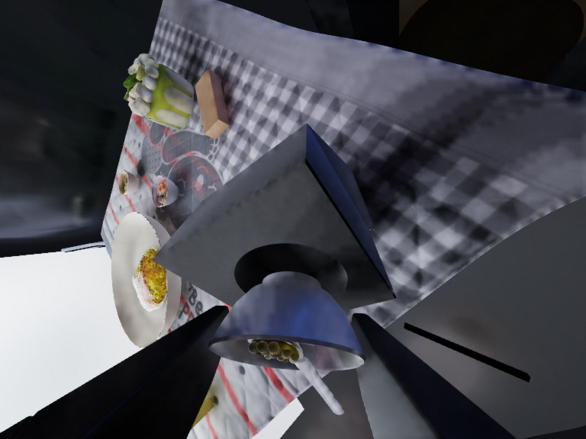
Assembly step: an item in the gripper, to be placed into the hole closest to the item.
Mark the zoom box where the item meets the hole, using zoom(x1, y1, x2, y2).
zoom(160, 129, 470, 439)
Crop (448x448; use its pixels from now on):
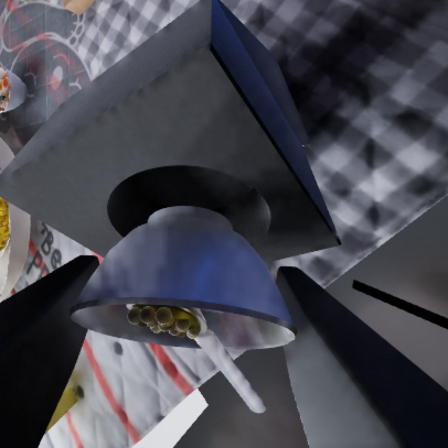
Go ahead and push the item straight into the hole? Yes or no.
No. Swing the item's tail end 5.9 deg nearer to the camera, pivoting on its leading end. Move the item 1 mm to the left and 2 mm further from the camera. Then push it straight in.
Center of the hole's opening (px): [187, 222]
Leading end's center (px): [189, 228]
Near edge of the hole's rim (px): [192, 165]
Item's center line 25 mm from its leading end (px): [178, 366]
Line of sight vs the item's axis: 64.7 deg
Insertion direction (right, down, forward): [0.06, -0.62, 0.79]
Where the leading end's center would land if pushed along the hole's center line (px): [190, 217]
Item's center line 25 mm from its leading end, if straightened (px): [178, 364]
